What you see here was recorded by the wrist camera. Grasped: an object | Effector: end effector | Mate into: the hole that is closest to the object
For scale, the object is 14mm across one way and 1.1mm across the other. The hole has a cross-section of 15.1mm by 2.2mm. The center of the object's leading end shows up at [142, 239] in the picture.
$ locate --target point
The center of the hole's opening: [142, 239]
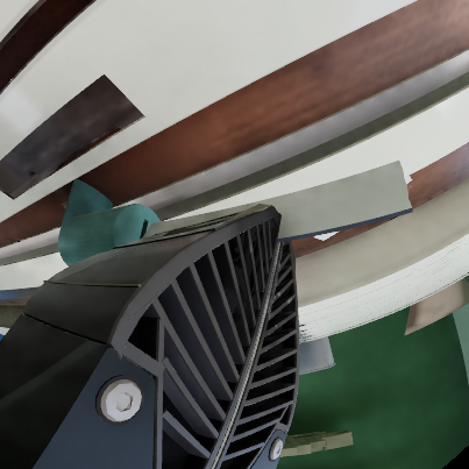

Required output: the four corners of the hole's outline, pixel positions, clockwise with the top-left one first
[144, 218], [148, 221], [139, 260], [135, 258]
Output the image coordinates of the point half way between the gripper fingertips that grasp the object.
[232, 230]
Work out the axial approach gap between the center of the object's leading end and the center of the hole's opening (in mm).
5.1
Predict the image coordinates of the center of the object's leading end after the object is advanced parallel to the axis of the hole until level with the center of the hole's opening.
[131, 240]
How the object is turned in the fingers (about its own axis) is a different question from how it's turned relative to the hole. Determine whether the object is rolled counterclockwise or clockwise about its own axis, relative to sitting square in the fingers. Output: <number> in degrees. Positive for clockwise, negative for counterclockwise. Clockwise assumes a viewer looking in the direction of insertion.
1
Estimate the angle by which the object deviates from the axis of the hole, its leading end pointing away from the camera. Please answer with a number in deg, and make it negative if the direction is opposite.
7
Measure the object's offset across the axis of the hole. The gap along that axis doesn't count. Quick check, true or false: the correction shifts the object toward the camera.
False
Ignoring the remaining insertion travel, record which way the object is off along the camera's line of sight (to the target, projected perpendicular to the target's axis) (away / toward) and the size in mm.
Toward, 5.0 mm
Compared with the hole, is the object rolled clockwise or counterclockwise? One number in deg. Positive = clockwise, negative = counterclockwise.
21
